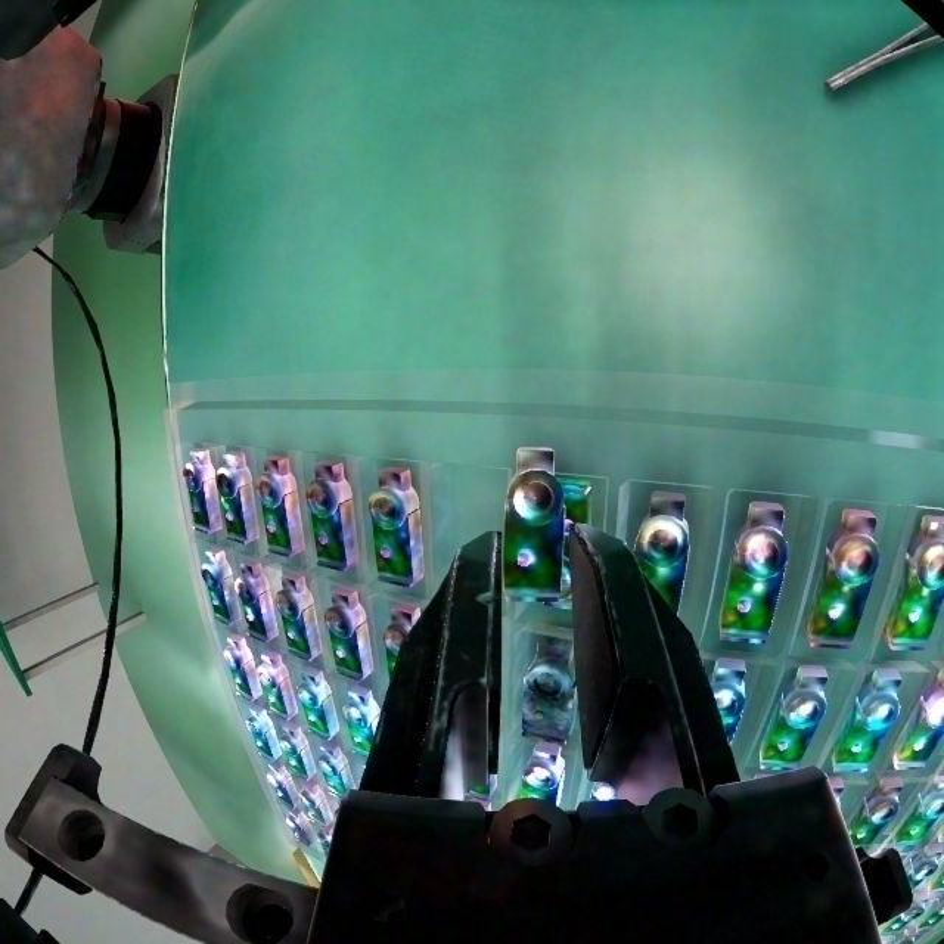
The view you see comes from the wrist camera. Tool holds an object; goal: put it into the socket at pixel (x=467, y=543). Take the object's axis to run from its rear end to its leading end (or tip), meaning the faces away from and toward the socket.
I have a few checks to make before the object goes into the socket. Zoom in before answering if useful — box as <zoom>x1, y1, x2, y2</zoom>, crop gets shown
<zoom>380, 350, 730, 700</zoom>
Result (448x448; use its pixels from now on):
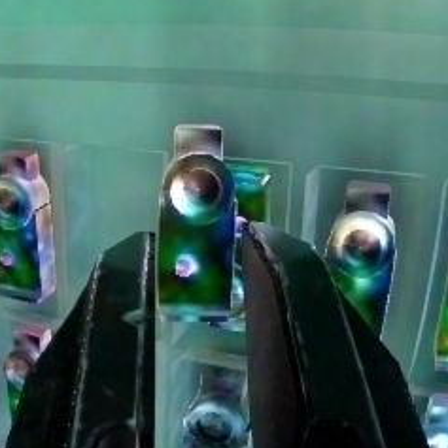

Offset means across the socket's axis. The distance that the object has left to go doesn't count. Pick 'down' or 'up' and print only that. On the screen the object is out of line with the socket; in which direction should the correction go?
down

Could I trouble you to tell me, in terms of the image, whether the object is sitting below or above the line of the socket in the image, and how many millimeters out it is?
Above, 10.6 mm

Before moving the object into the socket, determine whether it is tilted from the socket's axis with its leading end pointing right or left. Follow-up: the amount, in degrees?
Left, 20°

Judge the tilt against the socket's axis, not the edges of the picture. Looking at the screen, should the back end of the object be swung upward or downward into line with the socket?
downward
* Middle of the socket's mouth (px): [111, 247]
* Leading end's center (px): [195, 218]
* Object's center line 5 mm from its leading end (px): [197, 224]
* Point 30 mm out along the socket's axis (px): [32, 314]
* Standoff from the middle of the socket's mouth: 4.7 mm
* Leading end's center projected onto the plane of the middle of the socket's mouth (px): [202, 210]
